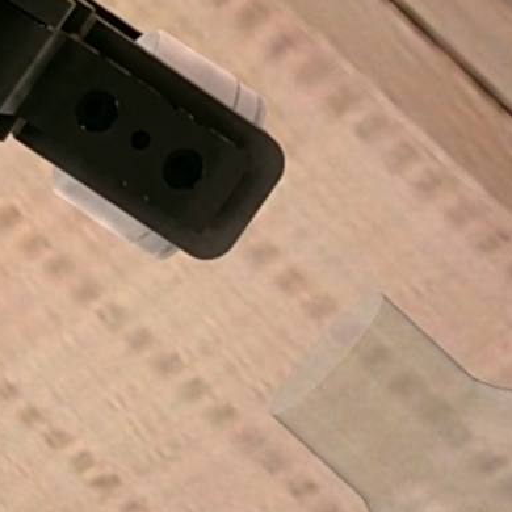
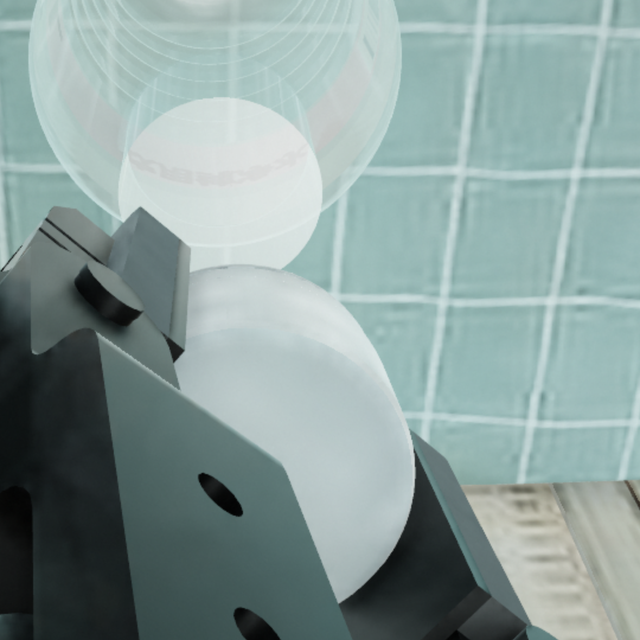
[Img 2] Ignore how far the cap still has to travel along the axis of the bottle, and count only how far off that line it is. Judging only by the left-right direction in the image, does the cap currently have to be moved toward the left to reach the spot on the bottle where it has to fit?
Yes
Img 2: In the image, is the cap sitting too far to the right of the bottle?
Yes
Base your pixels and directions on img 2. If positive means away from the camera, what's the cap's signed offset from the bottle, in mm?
+11.1 mm
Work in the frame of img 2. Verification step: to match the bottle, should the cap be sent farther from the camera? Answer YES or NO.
NO
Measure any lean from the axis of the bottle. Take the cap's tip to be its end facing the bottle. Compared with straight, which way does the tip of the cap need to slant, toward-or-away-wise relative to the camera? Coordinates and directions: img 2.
Toward the camera
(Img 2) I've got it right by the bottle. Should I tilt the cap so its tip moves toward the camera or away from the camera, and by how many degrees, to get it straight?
Tip toward the camera, 11°
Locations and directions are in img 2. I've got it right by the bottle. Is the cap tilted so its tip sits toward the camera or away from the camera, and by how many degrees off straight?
Tip away from the camera, 11°
